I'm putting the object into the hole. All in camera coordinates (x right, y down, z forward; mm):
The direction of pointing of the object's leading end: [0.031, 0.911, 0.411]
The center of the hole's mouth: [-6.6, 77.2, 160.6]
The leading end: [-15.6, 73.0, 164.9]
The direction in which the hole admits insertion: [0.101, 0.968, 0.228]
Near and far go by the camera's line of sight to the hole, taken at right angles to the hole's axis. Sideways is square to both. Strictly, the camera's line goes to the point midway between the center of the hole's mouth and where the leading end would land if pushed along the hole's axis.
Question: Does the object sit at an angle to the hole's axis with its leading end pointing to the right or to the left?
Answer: Left

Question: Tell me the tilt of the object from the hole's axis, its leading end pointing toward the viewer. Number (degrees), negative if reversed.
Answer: -12

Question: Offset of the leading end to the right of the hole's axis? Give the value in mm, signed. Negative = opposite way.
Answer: -7.8

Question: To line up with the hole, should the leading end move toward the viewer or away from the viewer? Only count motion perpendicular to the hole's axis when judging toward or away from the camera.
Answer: Toward
